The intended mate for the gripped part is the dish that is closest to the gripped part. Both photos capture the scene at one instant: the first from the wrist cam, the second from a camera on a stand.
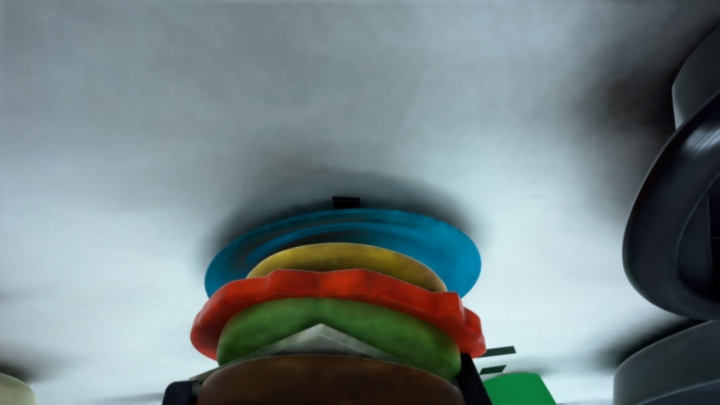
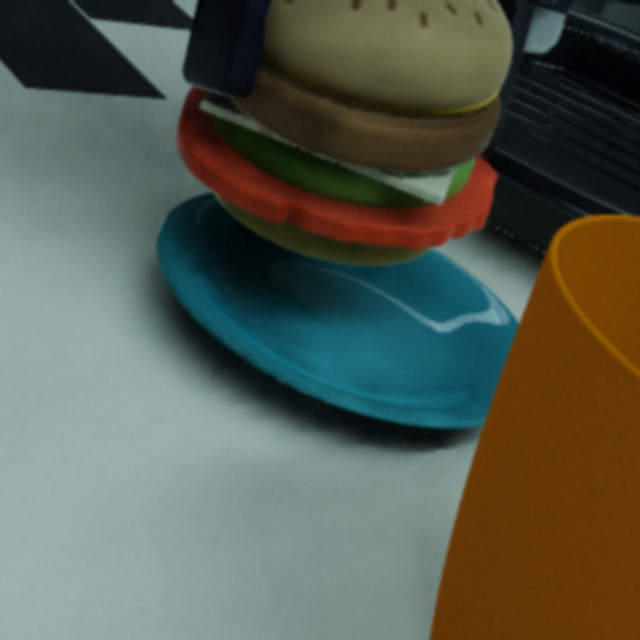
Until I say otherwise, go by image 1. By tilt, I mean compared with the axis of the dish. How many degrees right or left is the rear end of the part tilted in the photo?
6° left.
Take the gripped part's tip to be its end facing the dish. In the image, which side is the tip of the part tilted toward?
Right
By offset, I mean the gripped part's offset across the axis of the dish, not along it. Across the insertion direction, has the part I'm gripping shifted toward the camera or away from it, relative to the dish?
It has shifted toward the camera.
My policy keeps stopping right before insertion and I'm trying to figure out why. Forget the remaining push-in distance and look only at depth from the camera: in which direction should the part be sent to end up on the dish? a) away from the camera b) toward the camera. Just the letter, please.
a
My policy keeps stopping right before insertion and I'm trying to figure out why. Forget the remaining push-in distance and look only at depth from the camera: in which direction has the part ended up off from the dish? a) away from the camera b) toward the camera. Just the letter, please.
b
